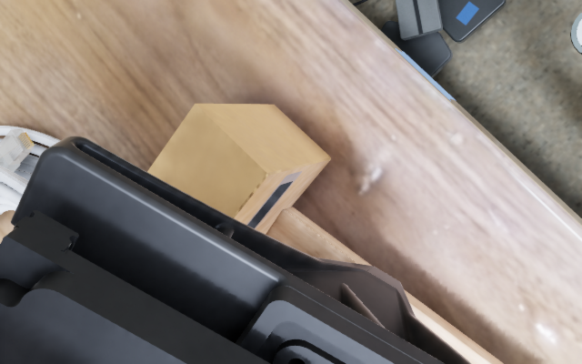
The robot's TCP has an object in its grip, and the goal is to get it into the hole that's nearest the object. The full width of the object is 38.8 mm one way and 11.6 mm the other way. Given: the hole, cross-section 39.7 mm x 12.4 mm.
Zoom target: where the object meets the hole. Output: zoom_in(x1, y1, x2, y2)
zoom_in(170, 110, 350, 290)
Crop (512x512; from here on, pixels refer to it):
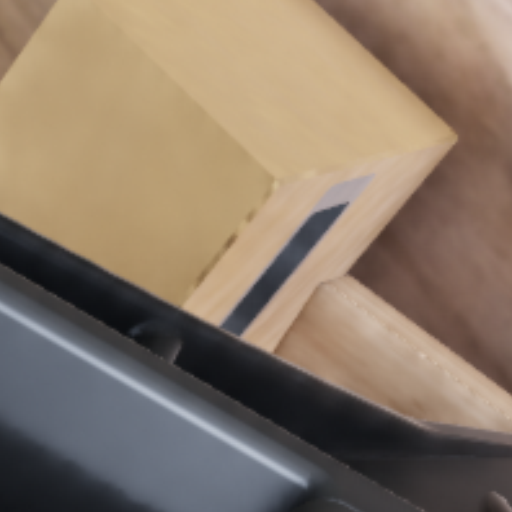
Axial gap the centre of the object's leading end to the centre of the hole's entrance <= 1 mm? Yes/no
No
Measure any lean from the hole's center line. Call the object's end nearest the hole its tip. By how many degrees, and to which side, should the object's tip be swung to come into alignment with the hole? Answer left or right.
7 degrees, right
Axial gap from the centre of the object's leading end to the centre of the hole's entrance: 7.7 mm
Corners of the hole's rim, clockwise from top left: (312, 212), (351, 201), (176, 413), (130, 436)
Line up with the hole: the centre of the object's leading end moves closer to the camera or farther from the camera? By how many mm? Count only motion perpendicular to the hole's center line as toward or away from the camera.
Closer, 2.1 mm
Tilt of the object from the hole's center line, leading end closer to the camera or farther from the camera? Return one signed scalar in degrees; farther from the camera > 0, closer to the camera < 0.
1
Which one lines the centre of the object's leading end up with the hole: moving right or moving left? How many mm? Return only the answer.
Right, 6.1 mm
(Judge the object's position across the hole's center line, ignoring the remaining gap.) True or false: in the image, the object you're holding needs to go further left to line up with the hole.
False
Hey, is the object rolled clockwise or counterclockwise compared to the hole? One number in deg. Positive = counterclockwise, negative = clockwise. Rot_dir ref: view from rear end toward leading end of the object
-7
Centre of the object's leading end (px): (250, 396)
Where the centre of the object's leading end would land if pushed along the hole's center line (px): (209, 354)
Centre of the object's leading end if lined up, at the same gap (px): (282, 361)
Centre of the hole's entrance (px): (240, 319)
